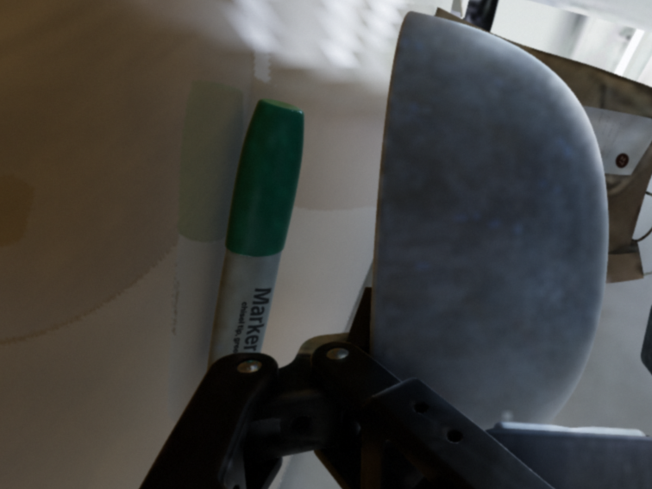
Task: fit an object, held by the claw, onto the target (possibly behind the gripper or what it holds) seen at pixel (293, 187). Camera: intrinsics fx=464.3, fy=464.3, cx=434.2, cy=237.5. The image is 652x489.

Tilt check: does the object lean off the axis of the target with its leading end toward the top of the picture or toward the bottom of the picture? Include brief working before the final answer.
Leading end at [399, 244]
50 mm back along its center line: [519, 252]
If it were straight, that would be at [514, 279]
The difference has a component of 26.8 px toward the top of the picture
At about 2.4 px/mm, that's 26.8 / 2.4 = 11.2 mm
Its rear end leans asin(11.2 / 50) = 13° that way, so its leading end points toward the bottom of the picture
So: Down
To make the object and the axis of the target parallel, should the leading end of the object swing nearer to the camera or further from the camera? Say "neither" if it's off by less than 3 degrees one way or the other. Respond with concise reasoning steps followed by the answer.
If it were straight, the object would be seen about 86° from end-on
It's seen about 86° from end-on
Its rear end leans 86 - 86 = 0°
So: neither
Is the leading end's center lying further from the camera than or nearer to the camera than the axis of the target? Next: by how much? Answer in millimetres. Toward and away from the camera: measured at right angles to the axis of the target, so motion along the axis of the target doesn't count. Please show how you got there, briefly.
Leading end at [399, 244], target at [293, 187]
Gap along the axis ≈ 40.2 mm
Pushed straight on, it lands at [307, 216]
Its miss has a component of 21.7 px further from the camera
Scale that way ≈ 0.77 px/mm
Offset = 21.7 / 0.77 = 28.2 mm
So: 28.2 mm further
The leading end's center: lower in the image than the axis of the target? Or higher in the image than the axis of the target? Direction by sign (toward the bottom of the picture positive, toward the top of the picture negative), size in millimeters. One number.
+9.3
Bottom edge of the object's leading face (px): [385, 456]
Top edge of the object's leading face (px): [414, 35]
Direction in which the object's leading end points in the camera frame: [-1.00, -0.07, 0.00]
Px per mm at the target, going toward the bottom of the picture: 2.8
